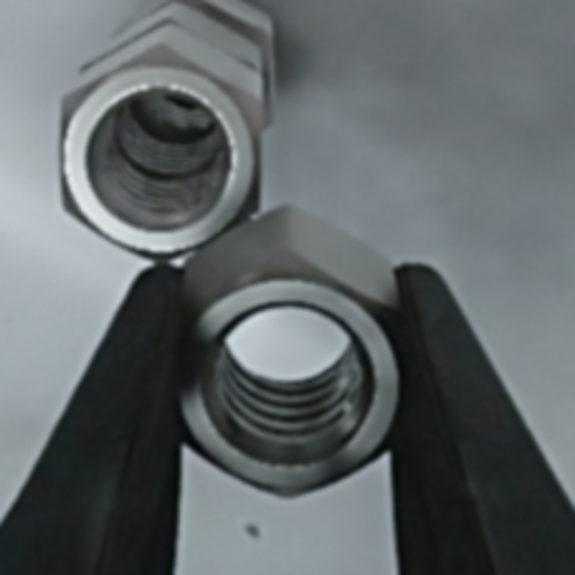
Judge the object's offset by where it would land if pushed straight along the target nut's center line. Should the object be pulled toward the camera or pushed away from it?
pulled
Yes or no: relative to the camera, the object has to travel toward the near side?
Yes
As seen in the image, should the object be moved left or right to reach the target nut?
Left
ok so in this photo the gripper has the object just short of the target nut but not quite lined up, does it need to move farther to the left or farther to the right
farther to the left
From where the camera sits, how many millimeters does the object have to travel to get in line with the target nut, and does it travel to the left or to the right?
17.2 mm, to the left
